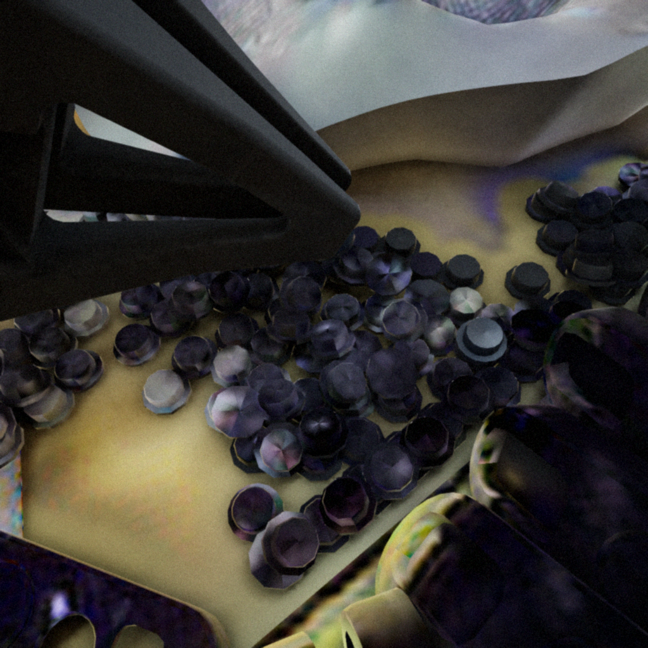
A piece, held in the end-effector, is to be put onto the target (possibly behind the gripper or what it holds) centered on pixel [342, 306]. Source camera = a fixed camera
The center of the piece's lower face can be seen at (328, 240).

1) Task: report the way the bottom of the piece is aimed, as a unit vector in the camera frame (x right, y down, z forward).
[0.24, 0.56, 0.79]

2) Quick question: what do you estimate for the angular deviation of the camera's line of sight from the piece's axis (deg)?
46 deg

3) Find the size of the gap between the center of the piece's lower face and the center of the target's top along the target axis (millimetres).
24.4 mm

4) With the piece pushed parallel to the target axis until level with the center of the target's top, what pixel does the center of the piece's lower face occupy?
(331, 297)

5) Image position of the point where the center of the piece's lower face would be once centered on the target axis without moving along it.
(340, 249)

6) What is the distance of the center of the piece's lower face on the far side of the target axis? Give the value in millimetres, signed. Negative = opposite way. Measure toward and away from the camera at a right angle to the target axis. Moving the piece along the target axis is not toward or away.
3.0

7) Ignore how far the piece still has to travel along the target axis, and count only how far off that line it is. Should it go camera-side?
Yes.

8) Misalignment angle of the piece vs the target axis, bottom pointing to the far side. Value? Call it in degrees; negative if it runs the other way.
-4

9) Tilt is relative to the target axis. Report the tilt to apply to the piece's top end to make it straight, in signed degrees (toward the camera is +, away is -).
+4°

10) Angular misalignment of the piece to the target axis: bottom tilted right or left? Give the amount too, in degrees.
right, 11 deg

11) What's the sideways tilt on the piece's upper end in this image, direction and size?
Left, 11°
